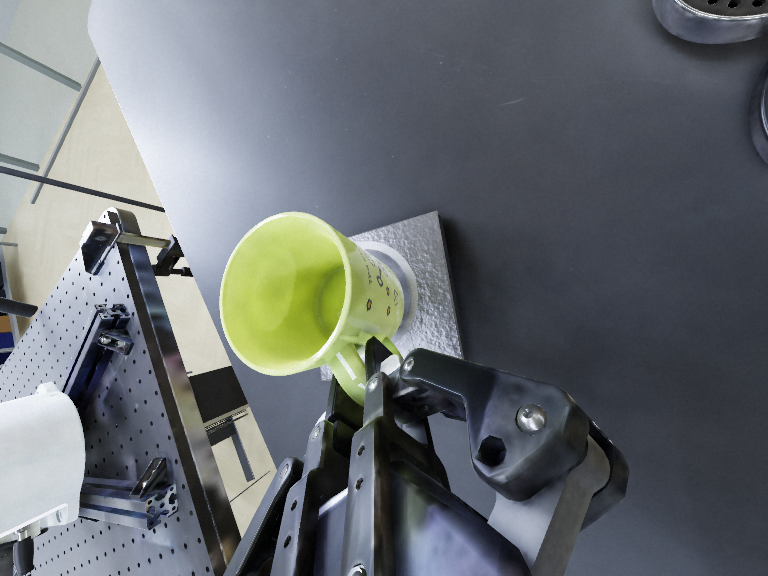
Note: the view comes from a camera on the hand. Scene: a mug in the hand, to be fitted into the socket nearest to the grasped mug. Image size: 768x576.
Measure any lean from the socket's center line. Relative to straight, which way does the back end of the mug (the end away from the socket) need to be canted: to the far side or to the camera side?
Far side

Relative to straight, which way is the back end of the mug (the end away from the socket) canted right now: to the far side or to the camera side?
Camera side

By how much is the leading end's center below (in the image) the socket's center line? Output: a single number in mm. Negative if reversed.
7.2

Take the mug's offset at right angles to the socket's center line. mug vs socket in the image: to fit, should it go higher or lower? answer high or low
high

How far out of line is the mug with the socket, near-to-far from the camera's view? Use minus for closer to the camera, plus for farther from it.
+2.1 mm

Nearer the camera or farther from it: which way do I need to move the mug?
Nearer the camera.

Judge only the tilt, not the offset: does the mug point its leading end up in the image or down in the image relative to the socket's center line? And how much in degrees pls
6 deg down

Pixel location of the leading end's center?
(358, 304)

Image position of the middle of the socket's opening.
(364, 296)

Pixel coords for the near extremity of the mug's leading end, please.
(404, 303)

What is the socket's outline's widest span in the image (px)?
95

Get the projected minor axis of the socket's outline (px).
84

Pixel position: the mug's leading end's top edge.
(359, 257)

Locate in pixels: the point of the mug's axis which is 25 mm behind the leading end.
(344, 302)

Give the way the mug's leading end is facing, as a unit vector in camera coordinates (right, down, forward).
[0.35, 0.14, 0.93]

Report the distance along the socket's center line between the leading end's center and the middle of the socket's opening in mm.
7.6 mm

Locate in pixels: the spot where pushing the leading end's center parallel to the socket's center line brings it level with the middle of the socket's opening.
(362, 304)

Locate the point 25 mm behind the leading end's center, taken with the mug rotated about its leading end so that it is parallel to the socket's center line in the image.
(343, 305)
